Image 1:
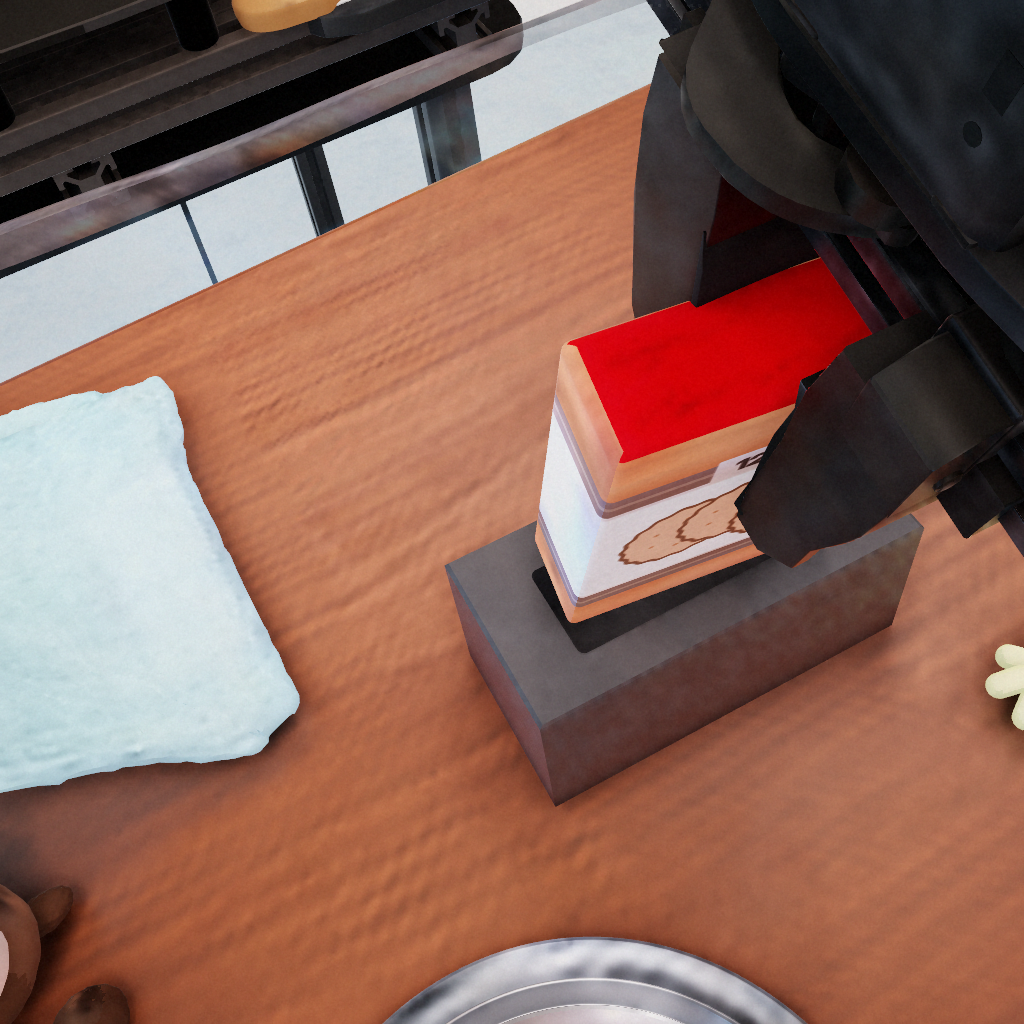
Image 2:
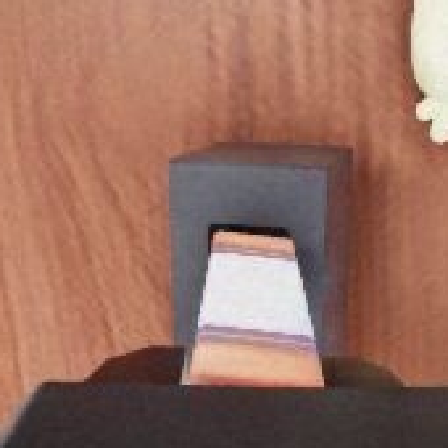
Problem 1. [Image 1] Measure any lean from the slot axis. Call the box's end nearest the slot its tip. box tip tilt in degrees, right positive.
-9
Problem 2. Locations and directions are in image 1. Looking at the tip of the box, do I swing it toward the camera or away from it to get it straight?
Toward
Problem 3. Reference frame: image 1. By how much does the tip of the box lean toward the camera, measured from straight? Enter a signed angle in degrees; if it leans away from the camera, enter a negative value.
-14°
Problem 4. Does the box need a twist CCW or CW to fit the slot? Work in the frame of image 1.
It needs a 7° twist CCW.
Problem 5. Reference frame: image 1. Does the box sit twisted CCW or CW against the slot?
It sits twisted 7° CW.
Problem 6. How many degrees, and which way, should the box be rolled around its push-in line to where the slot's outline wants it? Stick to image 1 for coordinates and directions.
7° counterclockwise.
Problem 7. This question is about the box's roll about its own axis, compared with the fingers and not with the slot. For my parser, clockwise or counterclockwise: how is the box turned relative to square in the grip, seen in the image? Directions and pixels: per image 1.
clockwise
